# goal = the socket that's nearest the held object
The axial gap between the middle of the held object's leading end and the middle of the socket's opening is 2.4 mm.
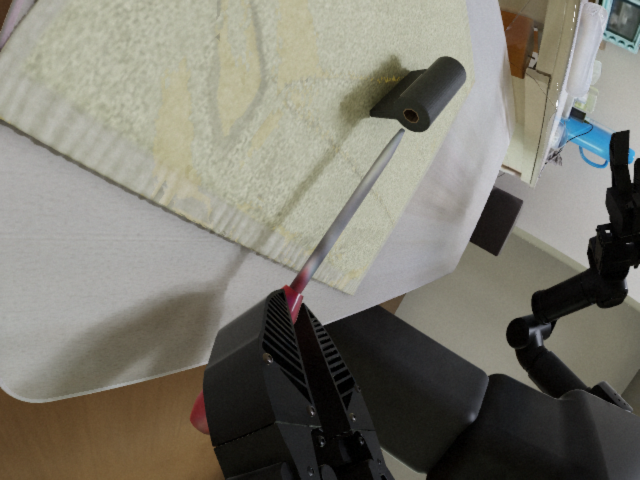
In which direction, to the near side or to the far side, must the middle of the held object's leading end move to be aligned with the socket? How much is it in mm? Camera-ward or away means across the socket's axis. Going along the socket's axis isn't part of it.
9.8 mm to the near side
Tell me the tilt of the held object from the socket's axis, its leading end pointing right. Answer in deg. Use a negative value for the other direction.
-6
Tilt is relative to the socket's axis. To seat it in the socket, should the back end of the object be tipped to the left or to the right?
left
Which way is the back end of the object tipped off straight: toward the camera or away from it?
The back end is tipped away from the camera.
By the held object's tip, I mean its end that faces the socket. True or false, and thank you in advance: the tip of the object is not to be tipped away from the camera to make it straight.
False
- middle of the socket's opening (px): [410, 115]
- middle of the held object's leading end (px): [403, 129]
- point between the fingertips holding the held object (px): [271, 313]
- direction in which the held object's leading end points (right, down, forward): [0.56, -0.81, 0.17]
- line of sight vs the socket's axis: 48°
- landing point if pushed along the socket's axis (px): [405, 127]
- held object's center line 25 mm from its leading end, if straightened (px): [376, 159]
